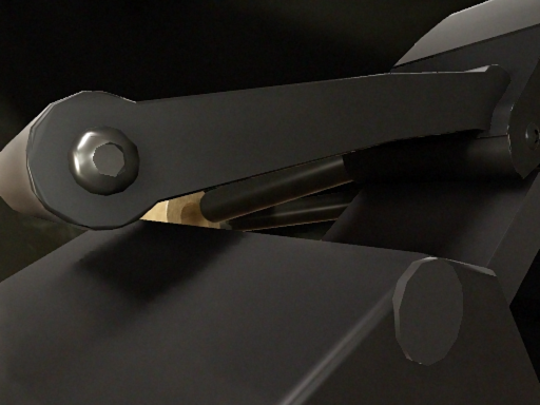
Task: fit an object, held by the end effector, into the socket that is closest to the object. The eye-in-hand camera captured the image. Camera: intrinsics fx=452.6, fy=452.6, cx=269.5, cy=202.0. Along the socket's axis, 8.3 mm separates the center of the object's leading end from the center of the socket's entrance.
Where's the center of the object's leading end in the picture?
[210, 208]

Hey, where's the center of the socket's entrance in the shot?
[195, 221]

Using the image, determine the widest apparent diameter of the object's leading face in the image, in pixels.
32 px

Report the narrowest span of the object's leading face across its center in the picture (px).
21 px

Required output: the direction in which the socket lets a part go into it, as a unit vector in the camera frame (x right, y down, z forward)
[-0.81, 0.24, 0.54]

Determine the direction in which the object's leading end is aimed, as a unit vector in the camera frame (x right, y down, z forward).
[-0.79, 0.25, 0.56]

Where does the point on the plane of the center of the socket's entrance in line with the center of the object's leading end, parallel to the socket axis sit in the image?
[195, 213]

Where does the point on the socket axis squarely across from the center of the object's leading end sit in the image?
[209, 216]

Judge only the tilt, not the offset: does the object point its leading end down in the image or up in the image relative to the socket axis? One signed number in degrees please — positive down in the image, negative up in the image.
+1

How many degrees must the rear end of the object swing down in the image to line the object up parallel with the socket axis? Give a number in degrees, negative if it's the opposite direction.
+1

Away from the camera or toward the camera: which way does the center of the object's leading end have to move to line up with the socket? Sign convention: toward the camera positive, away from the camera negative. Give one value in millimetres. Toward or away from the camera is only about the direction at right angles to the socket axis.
+2
